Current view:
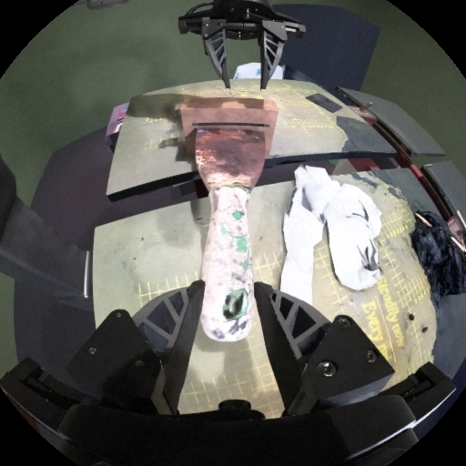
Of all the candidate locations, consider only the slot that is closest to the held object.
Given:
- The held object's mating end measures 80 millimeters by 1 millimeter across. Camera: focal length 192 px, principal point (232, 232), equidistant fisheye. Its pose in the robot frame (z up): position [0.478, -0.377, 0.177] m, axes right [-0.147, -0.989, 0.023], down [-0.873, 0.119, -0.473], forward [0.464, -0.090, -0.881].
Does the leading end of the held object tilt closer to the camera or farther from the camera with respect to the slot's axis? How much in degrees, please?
farther, 1°
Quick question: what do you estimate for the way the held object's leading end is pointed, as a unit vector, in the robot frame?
[0.99, -0.15, -0.02]
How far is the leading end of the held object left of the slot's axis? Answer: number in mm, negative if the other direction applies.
0.4
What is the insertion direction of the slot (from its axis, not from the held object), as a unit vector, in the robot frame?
[0.99, -0.13, 0.00]
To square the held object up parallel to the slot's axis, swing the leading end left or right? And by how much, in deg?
left, 1°
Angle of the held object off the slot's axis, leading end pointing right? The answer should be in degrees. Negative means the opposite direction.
1
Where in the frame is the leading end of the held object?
(231, 129)
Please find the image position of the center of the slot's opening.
(231, 123)
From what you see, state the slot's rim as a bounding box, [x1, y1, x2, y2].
[197, 123, 264, 126]
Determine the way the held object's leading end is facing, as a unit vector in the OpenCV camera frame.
[0.00, -0.87, 0.49]
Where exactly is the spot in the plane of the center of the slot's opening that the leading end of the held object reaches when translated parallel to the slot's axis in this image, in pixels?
(230, 124)
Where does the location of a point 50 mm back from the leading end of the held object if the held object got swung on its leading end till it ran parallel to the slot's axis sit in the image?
(231, 153)
